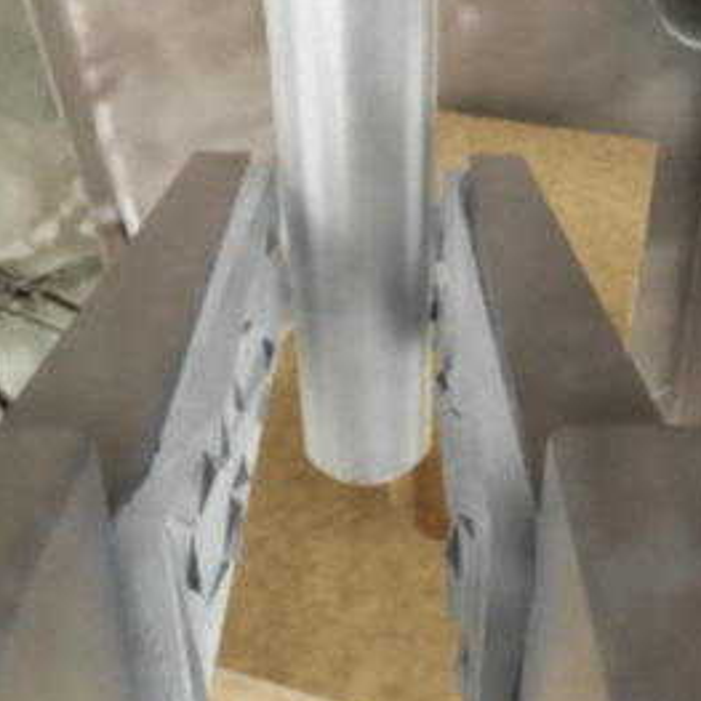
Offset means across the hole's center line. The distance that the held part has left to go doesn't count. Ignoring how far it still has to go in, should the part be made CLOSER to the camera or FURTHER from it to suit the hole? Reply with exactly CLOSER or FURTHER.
FURTHER
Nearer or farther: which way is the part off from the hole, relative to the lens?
Nearer
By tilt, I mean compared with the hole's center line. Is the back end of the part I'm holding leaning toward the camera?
No.
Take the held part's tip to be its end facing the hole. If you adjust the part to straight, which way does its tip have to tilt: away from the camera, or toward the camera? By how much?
Away from the camera, 13 degrees
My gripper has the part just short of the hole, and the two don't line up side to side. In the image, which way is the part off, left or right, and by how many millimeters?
Left, 9 mm
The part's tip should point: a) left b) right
a
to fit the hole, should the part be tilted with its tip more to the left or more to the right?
left
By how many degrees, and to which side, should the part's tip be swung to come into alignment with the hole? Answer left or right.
2 degrees, left
